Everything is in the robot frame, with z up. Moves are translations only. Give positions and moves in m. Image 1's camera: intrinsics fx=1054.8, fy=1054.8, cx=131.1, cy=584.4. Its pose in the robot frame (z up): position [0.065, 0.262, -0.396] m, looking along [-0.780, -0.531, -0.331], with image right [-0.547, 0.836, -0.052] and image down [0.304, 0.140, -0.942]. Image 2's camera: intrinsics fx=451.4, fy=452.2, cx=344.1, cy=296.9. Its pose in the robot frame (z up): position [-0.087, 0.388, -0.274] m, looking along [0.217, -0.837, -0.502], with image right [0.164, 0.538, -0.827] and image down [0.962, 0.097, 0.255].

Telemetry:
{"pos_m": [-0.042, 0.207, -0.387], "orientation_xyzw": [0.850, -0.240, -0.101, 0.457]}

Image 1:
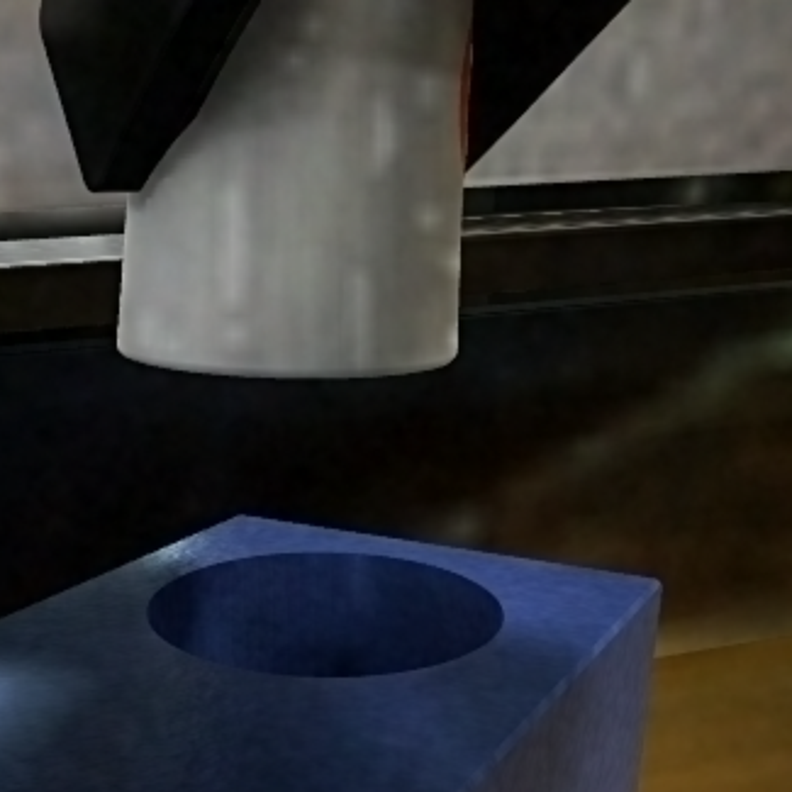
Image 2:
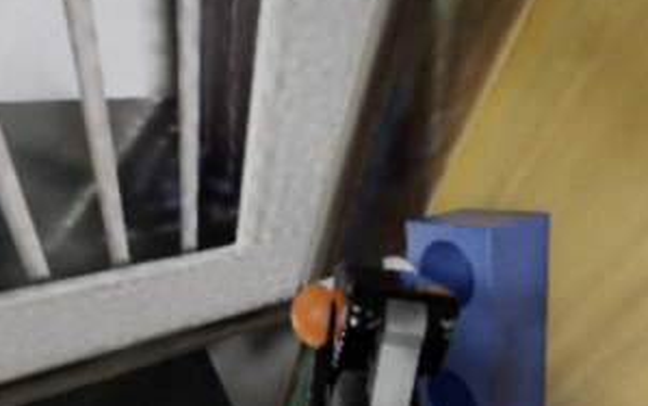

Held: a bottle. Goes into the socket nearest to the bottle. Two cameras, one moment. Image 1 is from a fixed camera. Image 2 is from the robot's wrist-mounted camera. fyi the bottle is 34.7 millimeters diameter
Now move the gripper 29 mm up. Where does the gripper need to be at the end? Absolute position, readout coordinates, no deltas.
[-0.042, 0.207, -0.358]

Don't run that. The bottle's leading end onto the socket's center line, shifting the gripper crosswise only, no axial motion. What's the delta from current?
[-0.001, 0.004, 0.000]
